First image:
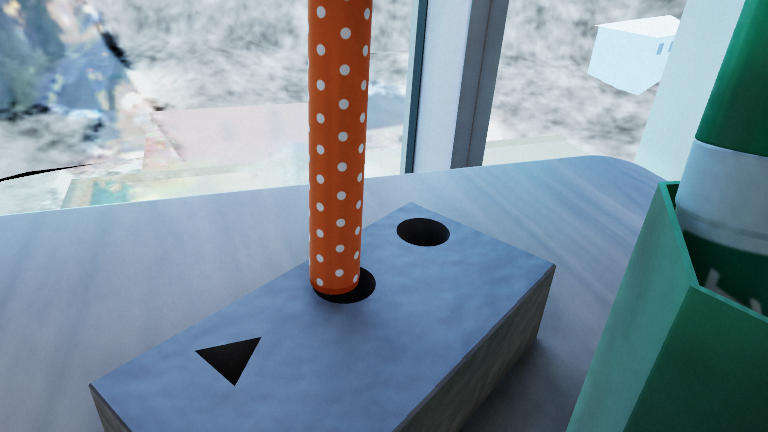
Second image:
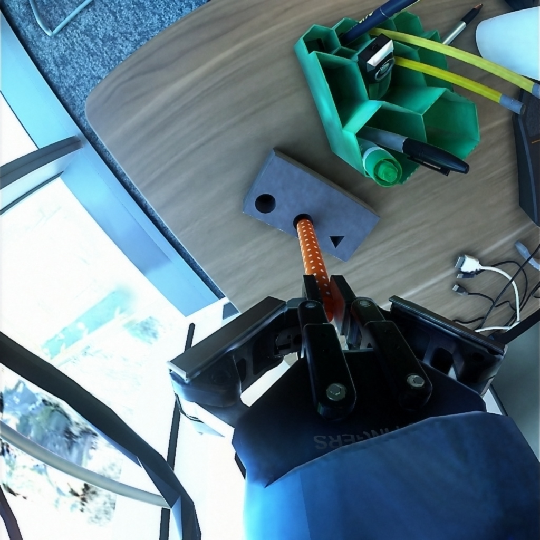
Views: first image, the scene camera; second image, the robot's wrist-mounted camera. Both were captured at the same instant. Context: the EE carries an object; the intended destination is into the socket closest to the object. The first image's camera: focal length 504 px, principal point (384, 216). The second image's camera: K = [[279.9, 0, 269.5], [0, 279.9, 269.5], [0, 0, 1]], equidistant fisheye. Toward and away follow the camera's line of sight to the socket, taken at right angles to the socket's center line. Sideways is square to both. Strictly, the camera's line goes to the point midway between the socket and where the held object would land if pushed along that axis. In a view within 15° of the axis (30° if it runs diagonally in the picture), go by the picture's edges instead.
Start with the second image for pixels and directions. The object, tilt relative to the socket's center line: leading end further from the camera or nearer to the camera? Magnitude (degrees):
1 deg further
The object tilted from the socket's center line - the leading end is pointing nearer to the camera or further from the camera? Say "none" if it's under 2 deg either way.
none
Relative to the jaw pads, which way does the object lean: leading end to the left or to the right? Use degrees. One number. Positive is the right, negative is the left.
-1
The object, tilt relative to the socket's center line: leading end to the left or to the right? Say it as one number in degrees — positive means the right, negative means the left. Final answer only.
3
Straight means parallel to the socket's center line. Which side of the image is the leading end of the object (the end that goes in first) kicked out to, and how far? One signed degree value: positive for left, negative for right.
-3°
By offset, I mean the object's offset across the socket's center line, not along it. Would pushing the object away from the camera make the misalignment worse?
Yes
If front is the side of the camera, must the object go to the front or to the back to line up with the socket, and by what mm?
To the front, 3 mm.
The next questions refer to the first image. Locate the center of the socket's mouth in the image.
(344, 282)
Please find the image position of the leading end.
(334, 281)
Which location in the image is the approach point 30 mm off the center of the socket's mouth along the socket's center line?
(345, 190)
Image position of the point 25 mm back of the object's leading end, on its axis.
(336, 202)
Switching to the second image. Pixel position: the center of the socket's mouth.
(303, 222)
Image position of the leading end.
(304, 225)
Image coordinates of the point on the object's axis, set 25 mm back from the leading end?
(307, 239)
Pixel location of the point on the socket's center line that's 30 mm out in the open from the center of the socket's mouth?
(309, 238)
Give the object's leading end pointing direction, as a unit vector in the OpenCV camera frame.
[-0.01, -0.58, 0.82]
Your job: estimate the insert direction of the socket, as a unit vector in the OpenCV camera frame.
[-0.06, -0.58, 0.82]
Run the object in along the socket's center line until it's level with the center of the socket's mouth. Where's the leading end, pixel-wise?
(304, 225)
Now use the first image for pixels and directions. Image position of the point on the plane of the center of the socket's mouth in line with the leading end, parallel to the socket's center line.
(334, 284)
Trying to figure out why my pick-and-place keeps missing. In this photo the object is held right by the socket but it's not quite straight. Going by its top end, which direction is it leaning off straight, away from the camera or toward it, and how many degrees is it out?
Away from the camera, 3°
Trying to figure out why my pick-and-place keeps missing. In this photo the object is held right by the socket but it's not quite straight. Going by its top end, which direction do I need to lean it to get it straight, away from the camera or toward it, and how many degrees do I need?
Toward the camera, 3°
